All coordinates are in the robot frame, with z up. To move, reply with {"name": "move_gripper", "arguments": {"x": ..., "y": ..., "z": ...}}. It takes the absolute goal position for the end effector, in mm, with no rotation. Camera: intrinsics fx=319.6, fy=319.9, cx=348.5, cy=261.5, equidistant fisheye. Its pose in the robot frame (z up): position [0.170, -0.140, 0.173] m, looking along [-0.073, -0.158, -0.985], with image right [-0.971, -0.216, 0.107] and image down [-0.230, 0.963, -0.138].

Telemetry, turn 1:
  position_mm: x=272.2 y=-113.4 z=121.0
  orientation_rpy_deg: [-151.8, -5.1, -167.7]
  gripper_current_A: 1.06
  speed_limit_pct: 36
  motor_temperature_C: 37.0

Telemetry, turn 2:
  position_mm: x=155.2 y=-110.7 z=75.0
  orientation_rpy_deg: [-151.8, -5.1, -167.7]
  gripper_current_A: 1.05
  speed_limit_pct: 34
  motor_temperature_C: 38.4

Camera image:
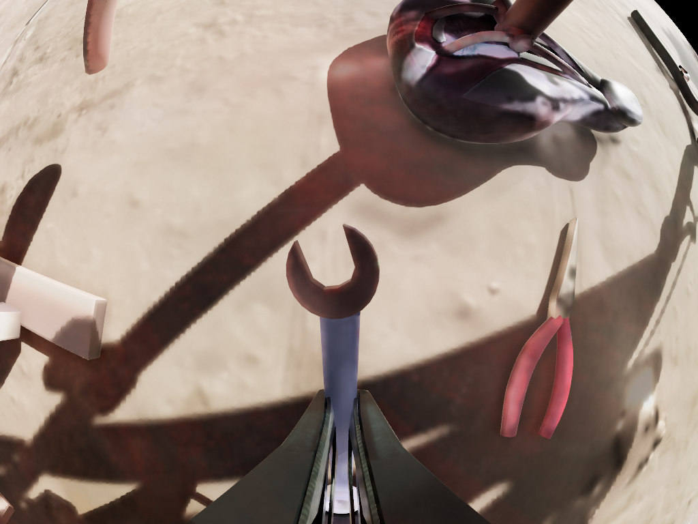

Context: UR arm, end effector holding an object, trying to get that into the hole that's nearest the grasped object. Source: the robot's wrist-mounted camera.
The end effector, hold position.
{"name": "move_gripper", "arguments": {"x": 155.2, "y": -110.7, "z": 75.0}}

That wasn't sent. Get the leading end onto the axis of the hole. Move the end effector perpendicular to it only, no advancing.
{"name": "move_gripper", "arguments": {"x": 155.3, "y": -111.6, "z": 73.3}}
